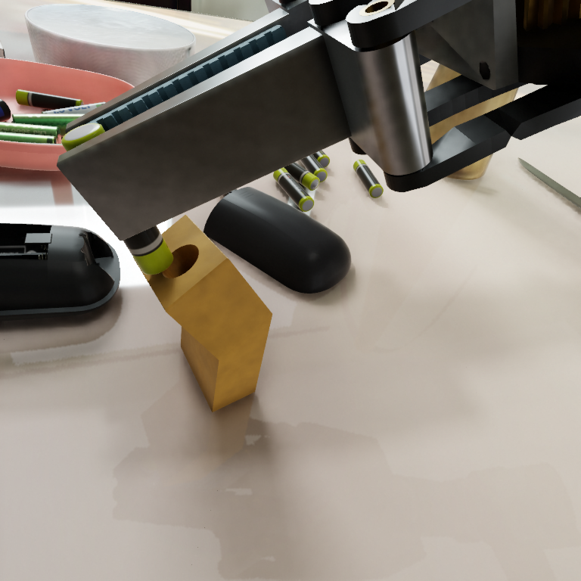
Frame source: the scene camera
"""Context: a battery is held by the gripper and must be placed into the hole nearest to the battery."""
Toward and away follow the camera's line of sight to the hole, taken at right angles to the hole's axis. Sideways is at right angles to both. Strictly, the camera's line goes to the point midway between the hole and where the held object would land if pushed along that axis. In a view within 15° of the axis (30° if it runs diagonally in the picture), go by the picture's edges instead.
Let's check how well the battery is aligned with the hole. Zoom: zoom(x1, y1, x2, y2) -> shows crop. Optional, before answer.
zoom(80, 210, 210, 340)
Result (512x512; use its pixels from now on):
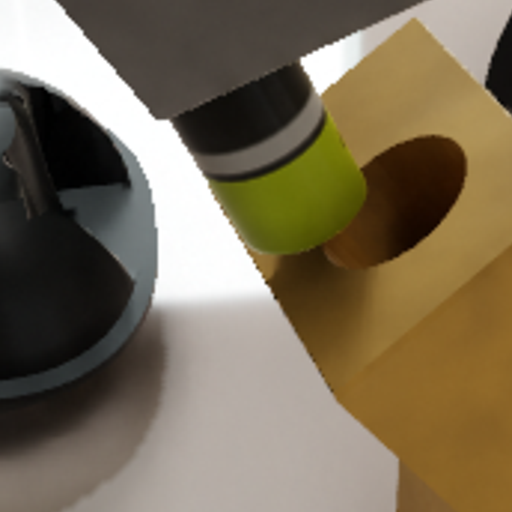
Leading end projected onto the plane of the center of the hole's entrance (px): (320,231)
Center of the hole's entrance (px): (393,200)
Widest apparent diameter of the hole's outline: 174 px
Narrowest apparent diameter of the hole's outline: 95 px
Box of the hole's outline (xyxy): [321, 135, 466, 268]
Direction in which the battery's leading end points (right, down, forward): [0.23, 0.69, 0.69]
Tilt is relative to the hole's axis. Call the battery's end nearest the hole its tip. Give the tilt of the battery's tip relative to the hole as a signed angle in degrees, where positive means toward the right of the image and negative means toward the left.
-11.9°
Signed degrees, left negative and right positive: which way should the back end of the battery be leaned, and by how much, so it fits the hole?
-11.9°
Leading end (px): (312,223)
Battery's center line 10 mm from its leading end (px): (255,125)
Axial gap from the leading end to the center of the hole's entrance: 1.0 mm
